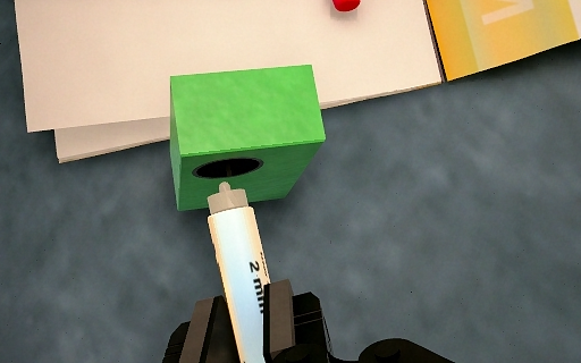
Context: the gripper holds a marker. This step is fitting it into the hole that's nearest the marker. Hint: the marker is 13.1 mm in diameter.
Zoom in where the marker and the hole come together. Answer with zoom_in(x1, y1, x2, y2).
zoom_in(80, 133, 310, 363)
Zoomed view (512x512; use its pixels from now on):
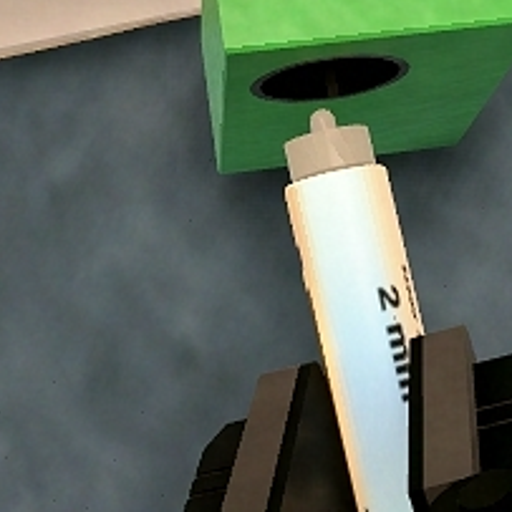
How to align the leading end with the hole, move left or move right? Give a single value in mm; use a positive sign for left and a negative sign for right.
-2
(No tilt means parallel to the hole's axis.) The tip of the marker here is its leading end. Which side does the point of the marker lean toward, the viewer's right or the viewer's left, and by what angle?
The viewer's left, 4°
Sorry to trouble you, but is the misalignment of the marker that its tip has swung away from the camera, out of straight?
No
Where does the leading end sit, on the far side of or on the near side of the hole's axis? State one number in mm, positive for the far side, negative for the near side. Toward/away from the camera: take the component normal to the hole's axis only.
0
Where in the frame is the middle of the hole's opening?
(330, 79)
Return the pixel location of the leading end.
(319, 109)
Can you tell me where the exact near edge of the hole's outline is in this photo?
(327, 59)
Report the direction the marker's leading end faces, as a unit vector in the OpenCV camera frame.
[-0.23, -0.96, 0.14]
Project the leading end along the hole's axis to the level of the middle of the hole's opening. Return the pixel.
(315, 82)
